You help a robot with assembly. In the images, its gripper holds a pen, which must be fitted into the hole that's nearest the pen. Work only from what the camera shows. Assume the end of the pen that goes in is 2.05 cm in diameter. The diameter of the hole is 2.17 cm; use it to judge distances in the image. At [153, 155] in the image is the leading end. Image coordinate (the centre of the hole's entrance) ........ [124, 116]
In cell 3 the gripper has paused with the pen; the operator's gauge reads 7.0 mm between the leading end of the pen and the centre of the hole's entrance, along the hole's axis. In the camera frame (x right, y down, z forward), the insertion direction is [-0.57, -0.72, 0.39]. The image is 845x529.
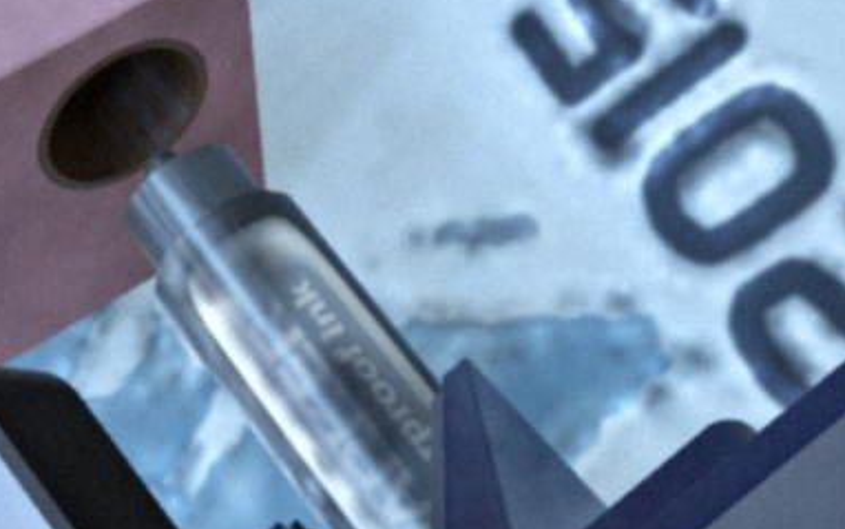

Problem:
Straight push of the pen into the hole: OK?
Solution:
No. Swing the pen's back end 5 deg to the near side, pivoting on its leading end. Then push it straight in.
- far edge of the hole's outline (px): [154, 154]
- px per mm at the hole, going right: 8.0
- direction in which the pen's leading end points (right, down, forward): [-0.58, -0.75, 0.31]
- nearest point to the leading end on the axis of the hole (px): [154, 154]
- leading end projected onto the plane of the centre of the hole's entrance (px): [123, 117]
